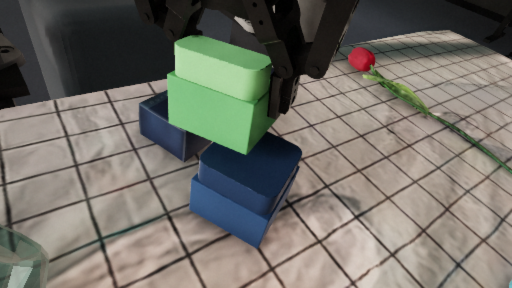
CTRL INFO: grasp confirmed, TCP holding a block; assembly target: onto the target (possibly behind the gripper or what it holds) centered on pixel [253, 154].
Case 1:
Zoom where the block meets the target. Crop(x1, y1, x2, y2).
crop(120, 0, 400, 280)
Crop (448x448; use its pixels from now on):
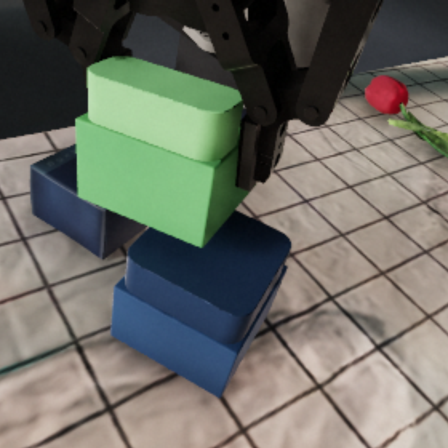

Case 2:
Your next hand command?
Swing the block's tail end 3 degrees right and 6 degrees to the near side, pivoting on its bottom. Move the block 0.0238 m right and 0.0253 m to the near side. Then guide it straight on.

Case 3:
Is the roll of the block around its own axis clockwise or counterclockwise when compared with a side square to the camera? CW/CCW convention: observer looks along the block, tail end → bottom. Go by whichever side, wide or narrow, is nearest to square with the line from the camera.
Clockwise

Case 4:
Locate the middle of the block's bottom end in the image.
(173, 190)

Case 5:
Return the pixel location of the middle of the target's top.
(214, 246)

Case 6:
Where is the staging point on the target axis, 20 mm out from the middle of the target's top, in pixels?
(223, 213)

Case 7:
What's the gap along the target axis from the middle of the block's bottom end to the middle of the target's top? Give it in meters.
0.0064 m

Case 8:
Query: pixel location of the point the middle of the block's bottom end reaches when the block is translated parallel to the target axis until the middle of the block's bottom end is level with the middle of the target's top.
(171, 200)

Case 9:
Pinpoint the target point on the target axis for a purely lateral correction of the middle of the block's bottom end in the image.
(217, 236)

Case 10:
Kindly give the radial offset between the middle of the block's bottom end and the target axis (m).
0.0347 m
